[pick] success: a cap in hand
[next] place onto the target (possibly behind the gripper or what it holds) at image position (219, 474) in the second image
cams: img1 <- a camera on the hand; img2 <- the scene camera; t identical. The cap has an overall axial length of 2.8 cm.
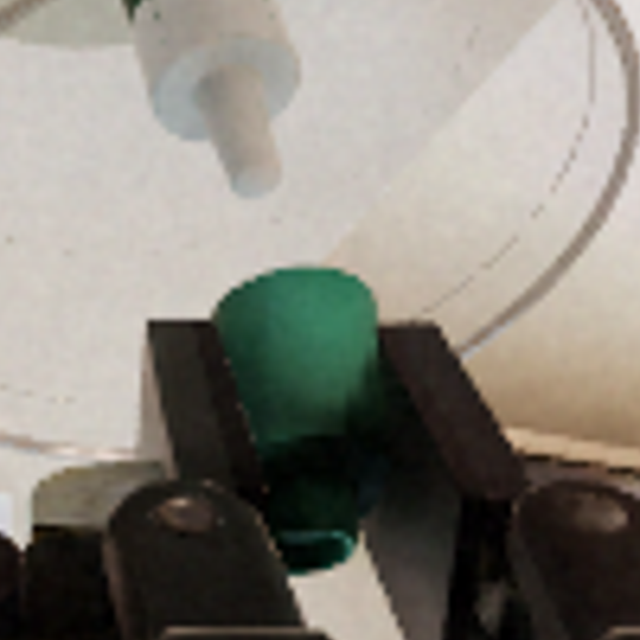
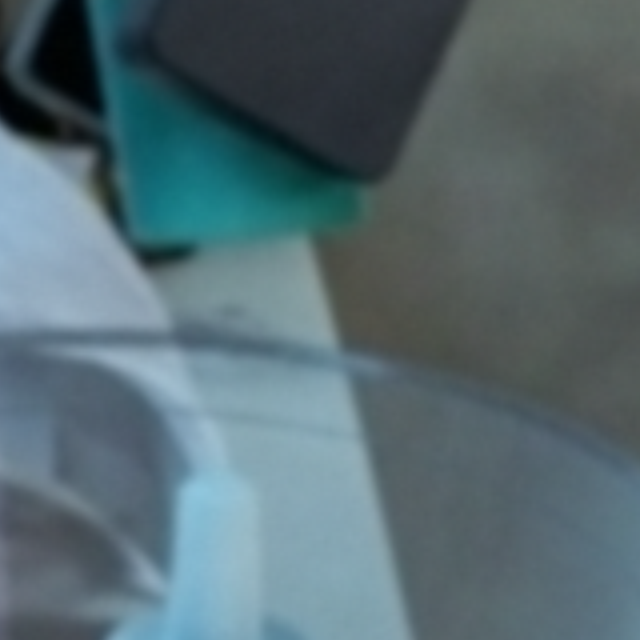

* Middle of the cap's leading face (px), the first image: (291, 311)
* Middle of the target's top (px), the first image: (260, 190)
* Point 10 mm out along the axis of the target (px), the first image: (285, 259)
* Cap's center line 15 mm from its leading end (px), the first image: (298, 437)
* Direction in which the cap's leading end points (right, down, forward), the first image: [0.02, -0.85, 0.53]
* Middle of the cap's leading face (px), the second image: (249, 235)
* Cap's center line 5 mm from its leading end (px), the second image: (242, 172)
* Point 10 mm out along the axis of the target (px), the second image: (225, 355)
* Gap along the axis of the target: 19.1 mm
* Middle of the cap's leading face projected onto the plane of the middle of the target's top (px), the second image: (239, 461)
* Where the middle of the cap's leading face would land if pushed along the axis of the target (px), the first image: (244, 175)

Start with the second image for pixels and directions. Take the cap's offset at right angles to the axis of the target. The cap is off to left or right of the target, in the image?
Right

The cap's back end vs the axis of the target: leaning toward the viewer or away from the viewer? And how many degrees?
Away, 10°

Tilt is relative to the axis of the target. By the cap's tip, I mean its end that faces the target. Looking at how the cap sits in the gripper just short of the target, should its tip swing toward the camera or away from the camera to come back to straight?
Its tip should swing 10° away from the camera.

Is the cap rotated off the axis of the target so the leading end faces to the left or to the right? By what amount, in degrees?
Right, 9°

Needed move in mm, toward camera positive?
3.4 mm

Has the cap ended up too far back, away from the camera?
Yes

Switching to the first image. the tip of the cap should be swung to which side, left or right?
left

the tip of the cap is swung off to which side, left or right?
right
